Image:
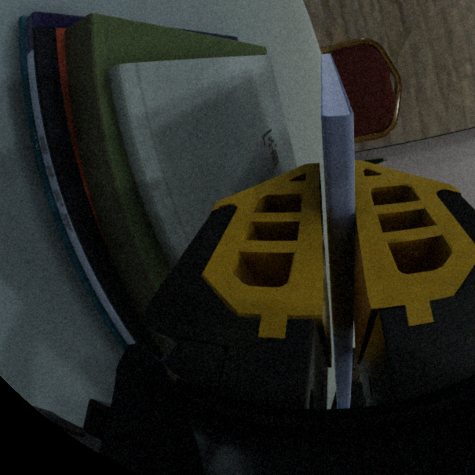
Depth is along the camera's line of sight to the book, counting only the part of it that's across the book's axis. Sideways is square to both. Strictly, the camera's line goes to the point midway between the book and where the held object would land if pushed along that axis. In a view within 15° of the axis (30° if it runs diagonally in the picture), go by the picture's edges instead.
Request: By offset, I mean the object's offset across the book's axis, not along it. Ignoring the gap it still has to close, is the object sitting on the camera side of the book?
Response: Yes
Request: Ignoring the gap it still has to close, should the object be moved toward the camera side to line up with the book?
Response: No
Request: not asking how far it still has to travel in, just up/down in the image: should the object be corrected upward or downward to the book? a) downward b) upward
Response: b
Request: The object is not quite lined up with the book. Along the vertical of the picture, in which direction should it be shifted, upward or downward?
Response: Upward
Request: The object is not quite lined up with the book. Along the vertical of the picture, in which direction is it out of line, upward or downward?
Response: Downward
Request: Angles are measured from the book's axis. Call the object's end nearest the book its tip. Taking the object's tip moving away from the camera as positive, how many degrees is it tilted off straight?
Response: -16°
